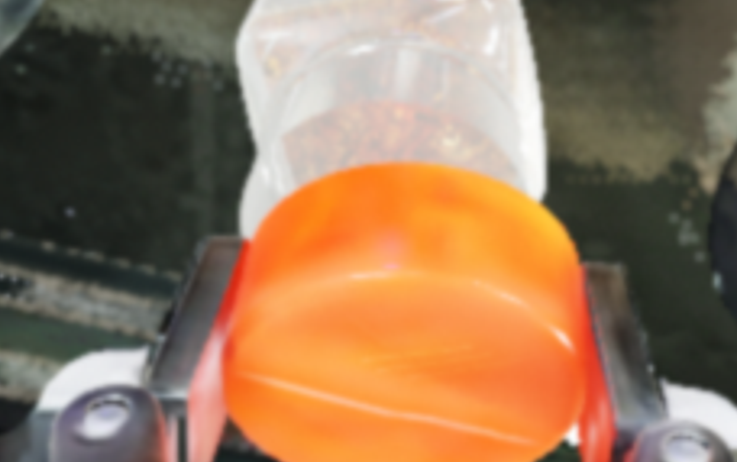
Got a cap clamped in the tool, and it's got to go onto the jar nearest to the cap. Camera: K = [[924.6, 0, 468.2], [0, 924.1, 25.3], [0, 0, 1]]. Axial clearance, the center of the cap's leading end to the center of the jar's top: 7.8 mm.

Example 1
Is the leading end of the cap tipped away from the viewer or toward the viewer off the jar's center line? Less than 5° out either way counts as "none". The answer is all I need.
toward

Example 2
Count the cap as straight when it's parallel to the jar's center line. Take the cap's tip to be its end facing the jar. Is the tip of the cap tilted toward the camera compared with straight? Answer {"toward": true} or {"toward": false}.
{"toward": true}

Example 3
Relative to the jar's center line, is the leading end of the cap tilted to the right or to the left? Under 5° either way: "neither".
neither

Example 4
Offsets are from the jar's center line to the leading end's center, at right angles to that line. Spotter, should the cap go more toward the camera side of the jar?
Yes

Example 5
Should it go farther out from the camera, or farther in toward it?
Farther in toward the camera, 4.4 mm.

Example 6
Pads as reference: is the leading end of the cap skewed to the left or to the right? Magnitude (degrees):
0°

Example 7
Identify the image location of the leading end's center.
[413, 280]

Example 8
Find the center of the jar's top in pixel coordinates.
[386, 228]

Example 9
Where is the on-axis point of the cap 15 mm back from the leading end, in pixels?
[407, 358]

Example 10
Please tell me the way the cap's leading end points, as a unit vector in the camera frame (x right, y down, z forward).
[0.01, -0.58, 0.82]

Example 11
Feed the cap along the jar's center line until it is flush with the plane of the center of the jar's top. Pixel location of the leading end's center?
[414, 250]

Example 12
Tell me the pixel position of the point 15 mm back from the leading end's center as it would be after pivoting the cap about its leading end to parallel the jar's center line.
[409, 346]

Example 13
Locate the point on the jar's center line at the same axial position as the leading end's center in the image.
[384, 257]
